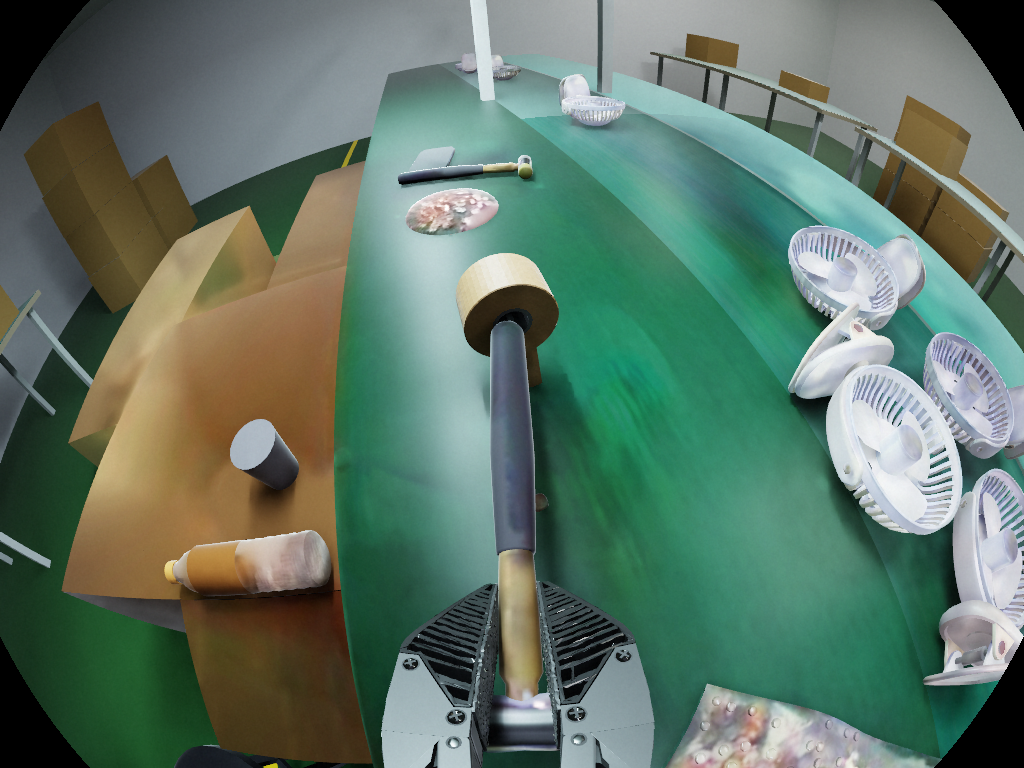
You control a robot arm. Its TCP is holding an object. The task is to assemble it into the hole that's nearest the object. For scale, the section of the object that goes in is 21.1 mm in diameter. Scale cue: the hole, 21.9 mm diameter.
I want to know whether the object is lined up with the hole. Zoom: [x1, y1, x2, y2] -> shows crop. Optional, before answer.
[450, 290, 610, 450]
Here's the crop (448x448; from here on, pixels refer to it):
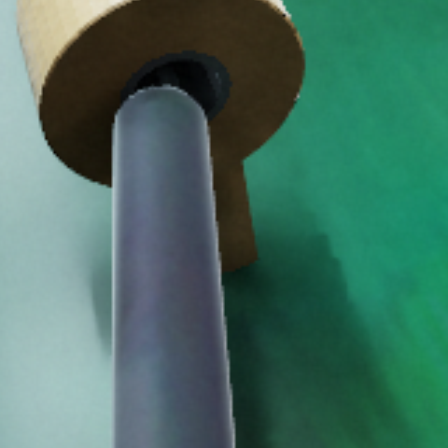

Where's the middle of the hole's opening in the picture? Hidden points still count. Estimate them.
[175, 96]

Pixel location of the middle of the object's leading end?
[159, 115]

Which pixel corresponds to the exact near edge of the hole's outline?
[163, 63]

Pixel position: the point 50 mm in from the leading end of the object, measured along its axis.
[166, 270]

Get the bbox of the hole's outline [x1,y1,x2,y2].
[129, 60, 221, 130]

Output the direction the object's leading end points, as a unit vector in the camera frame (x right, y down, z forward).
[-0.03, -0.72, 0.70]

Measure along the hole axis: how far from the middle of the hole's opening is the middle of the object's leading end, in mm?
5.1 mm

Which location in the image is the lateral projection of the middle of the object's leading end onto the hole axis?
[181, 110]

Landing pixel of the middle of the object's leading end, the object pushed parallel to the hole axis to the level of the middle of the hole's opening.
[154, 101]

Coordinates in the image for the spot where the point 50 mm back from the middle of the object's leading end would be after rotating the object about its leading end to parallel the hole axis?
[219, 280]

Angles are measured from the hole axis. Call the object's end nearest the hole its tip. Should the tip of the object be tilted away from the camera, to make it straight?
No

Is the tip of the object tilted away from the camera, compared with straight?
Yes

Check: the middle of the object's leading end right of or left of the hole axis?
Left

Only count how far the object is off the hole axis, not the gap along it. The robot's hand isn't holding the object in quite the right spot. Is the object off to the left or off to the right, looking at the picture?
It's off to the left.

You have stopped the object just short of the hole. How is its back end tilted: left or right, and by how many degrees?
Left, 10.7°

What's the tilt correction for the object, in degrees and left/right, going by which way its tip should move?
10.7° left

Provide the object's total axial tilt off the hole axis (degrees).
13.7°
